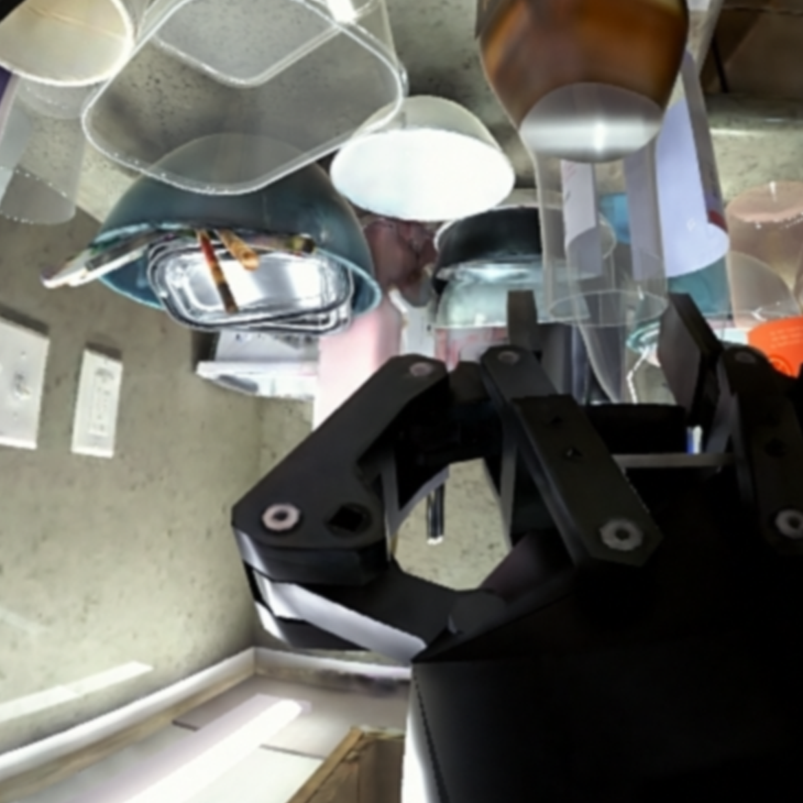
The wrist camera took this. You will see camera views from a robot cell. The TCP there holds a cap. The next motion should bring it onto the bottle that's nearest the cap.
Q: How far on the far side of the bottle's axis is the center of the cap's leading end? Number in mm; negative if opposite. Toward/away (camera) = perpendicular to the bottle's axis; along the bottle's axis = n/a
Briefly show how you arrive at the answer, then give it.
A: Leading end at (607, 411), bottle at (606, 310)
Gap along the axis ≈ 29.2 mm
Pushed straight on, it lands at (603, 302)
Its miss has a component of 7.8 px towards the camera
Scale that way ≈ 1.06 px/mm
Offset = 7.8 / 1.06 = 7.4 mm
Answer: -7.4
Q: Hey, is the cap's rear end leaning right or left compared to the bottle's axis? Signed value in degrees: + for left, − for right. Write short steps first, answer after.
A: Leading end at (607, 411)
10 mm back along its center line: (608, 450)
If it were straight, that would be at (608, 450)
The difference has a component of 0.8 px left
At about 3.92 px/mm, that's 0.8 / 3.92 = 0.2 mm
Its rear end leans asin(0.2 / 10) = 1° that way, so its leading end points right
Answer: 1
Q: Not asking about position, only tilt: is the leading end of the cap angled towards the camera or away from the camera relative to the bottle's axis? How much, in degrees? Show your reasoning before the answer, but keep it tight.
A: If it were straight, the cap would be seen about 83° from end-on
It's seen about 85° from end-on
Its rear end leans 85 - 83 = 2° away from the camera, so its leading end points towards the camera
Answer: towards, 2 degrees
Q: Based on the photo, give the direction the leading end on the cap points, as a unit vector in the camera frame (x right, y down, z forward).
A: [0.03, -0.96, 0.28]
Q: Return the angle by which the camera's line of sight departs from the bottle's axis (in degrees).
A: 74 degrees
